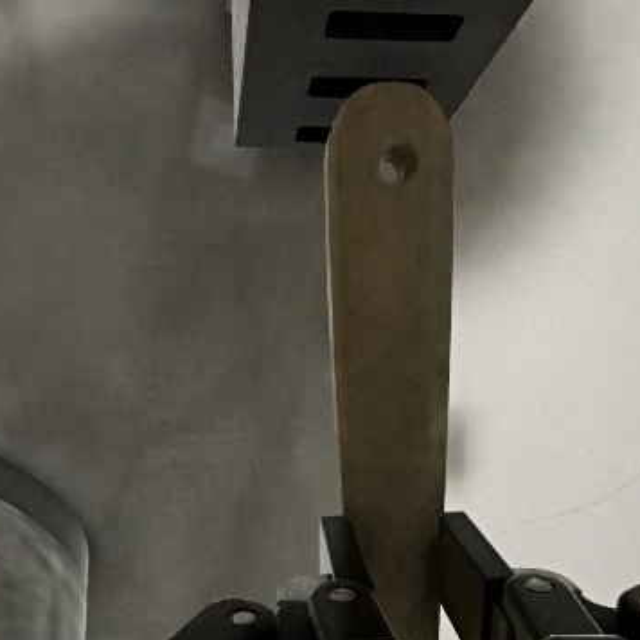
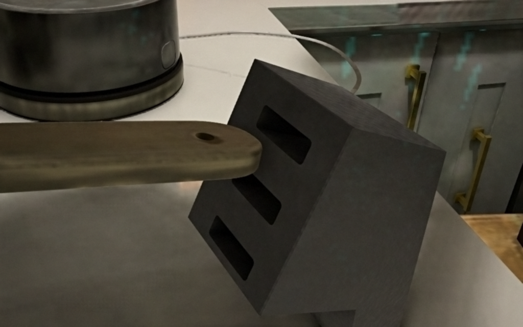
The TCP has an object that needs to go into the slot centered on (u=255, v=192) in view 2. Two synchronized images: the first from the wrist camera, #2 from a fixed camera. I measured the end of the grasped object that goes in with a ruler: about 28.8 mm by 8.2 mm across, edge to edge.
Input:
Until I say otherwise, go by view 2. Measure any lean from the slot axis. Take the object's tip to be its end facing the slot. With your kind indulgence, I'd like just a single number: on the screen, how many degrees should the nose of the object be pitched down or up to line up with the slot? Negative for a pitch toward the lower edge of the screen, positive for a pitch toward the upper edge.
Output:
-11°

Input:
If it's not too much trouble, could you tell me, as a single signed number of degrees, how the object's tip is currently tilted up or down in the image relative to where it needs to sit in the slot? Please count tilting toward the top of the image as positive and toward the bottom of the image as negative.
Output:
+11°

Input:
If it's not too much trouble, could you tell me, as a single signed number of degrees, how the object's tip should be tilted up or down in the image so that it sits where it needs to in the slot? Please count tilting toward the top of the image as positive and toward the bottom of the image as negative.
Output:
-11°

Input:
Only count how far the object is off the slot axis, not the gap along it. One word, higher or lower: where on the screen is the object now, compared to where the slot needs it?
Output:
higher

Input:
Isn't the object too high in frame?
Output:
Yes

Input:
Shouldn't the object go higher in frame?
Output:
No

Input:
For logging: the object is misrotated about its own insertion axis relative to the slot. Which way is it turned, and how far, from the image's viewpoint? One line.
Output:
counterclockwise 4 degrees

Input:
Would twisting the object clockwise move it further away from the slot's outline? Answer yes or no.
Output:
No

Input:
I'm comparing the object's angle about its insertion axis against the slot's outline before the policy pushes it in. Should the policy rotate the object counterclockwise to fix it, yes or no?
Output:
No.

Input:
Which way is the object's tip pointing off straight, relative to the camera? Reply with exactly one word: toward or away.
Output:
toward

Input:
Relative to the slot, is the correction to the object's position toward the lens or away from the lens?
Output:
Away from the lens
